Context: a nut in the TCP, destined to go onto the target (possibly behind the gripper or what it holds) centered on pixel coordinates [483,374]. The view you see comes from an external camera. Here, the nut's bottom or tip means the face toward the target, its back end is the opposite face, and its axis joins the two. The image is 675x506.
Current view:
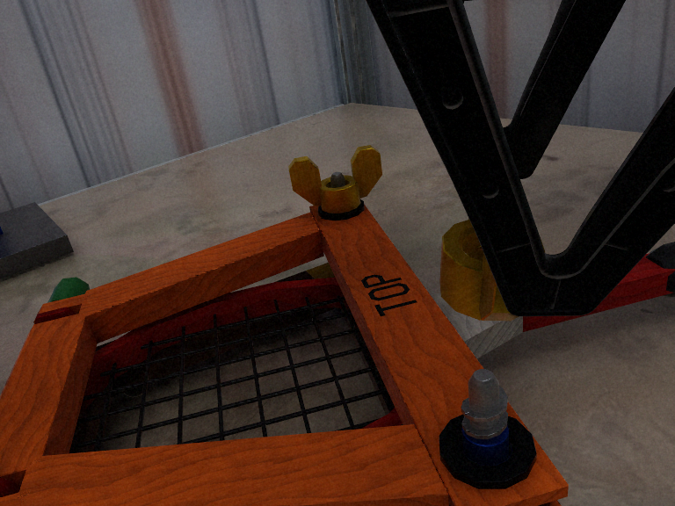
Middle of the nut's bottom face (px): [486, 290]
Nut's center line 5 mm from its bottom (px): [488, 274]
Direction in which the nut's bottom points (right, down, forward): [0.06, 0.81, 0.58]
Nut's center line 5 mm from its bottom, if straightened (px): [486, 272]
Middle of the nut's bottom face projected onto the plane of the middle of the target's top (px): [489, 377]

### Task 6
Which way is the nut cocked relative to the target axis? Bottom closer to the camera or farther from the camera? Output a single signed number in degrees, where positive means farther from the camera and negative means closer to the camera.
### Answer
7

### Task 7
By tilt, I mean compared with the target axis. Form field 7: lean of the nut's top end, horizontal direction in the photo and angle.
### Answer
Right, 6°

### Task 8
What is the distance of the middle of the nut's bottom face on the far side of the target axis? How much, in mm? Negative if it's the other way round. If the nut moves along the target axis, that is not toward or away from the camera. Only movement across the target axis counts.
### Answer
-1

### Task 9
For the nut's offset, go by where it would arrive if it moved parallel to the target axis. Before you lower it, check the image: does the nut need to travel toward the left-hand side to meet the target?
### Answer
Yes

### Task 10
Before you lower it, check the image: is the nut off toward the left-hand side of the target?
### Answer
No
